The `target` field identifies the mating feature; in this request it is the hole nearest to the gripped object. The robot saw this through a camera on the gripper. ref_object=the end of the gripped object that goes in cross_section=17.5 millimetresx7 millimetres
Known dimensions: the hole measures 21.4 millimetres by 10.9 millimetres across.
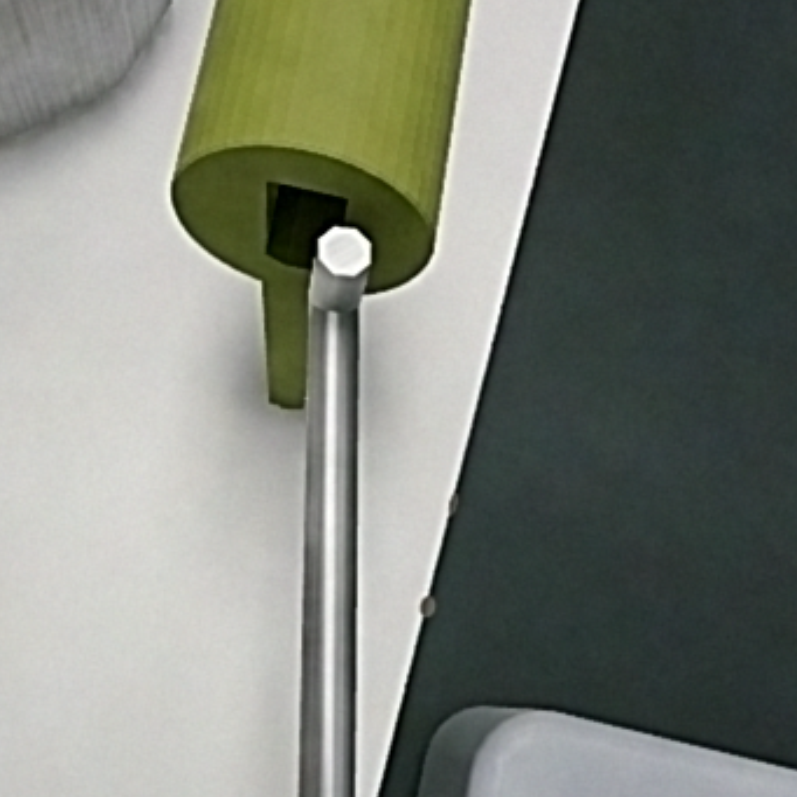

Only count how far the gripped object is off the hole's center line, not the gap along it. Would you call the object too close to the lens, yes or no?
Yes

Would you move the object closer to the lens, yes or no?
No

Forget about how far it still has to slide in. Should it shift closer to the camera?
No

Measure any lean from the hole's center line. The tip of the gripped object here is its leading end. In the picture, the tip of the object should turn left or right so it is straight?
right

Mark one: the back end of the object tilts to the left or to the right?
right

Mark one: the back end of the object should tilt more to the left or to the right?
left

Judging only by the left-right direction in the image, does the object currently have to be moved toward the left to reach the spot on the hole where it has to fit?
Yes
